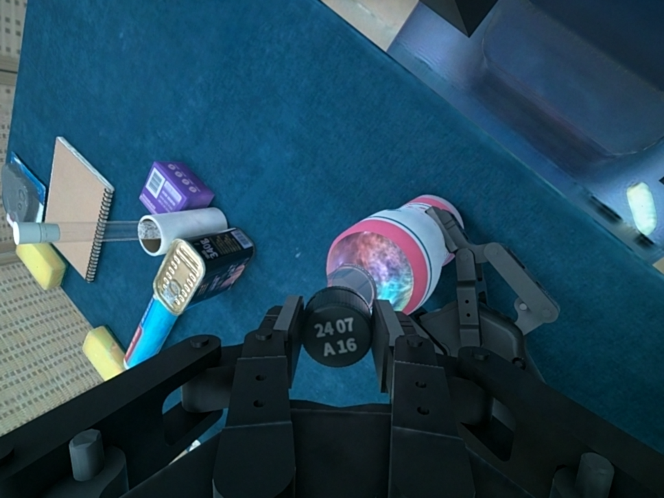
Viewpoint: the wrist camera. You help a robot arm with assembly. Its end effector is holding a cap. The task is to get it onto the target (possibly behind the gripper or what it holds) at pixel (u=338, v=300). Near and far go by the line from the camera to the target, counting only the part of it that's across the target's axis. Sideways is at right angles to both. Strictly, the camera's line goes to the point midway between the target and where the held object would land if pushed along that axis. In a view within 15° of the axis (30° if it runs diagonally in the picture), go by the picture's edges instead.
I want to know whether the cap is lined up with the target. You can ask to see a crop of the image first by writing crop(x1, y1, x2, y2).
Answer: crop(280, 250, 420, 390)
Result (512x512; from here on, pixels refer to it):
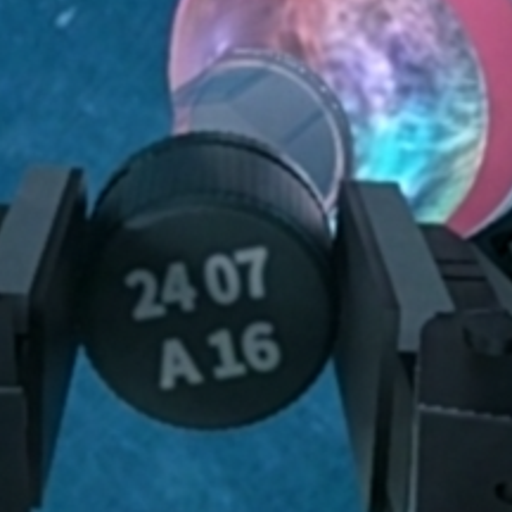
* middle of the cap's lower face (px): x=208, y=245
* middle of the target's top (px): x=211, y=183
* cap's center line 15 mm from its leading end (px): x=208, y=303
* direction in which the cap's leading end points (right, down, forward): [0.02, -0.25, 0.97]
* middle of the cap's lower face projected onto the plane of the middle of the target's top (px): x=233, y=223
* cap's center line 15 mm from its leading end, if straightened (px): x=151, y=296

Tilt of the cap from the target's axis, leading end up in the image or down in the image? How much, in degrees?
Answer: up, 18 degrees

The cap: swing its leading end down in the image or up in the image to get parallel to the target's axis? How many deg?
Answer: down, 18 degrees

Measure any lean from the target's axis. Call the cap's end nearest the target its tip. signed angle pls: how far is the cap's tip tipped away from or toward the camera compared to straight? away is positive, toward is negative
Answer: +19°

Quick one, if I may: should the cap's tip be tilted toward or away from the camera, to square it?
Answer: Toward

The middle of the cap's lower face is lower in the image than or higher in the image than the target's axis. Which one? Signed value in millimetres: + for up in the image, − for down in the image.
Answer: -5.8

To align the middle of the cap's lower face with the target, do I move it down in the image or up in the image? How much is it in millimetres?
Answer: up, 5.8 mm

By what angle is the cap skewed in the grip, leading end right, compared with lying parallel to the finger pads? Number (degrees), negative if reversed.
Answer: 0
